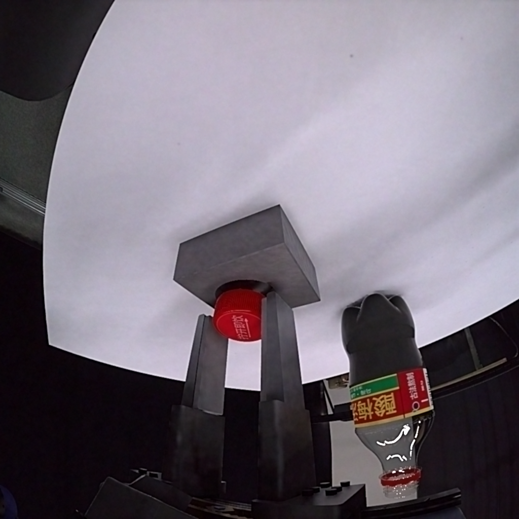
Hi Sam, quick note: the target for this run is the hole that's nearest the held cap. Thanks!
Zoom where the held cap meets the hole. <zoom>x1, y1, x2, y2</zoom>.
<zoom>190, 240, 310, 360</zoom>
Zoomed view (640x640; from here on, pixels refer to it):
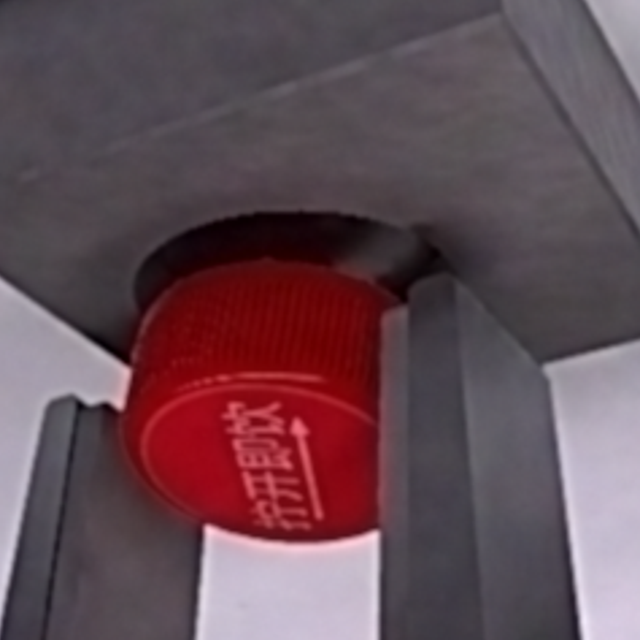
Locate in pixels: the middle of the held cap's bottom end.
(291, 363)
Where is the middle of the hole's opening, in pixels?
(295, 297)
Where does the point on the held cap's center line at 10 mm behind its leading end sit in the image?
(278, 446)
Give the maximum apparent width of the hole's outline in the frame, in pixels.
325
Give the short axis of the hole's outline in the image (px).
158
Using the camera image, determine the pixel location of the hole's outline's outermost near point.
(295, 210)
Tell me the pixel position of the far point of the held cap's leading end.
(288, 451)
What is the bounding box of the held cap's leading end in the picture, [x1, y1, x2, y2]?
[141, 257, 444, 452]
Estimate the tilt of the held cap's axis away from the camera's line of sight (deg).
51
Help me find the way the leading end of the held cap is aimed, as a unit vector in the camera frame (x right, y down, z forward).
[0.08, -0.64, 0.76]
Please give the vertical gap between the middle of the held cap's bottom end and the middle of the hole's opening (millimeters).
5.4
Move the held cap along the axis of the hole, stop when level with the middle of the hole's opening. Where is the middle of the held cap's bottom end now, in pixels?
(291, 313)
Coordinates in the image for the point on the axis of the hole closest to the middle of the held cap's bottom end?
(296, 347)
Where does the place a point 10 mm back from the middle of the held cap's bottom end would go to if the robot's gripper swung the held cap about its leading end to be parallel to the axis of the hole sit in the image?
(292, 458)
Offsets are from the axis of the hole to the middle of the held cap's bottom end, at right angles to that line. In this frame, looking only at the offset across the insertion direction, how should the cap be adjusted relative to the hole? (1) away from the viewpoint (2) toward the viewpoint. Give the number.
2
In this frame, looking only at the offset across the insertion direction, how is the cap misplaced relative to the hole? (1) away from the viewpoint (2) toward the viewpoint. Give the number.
1
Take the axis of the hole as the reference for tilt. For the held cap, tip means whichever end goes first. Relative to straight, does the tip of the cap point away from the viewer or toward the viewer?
away
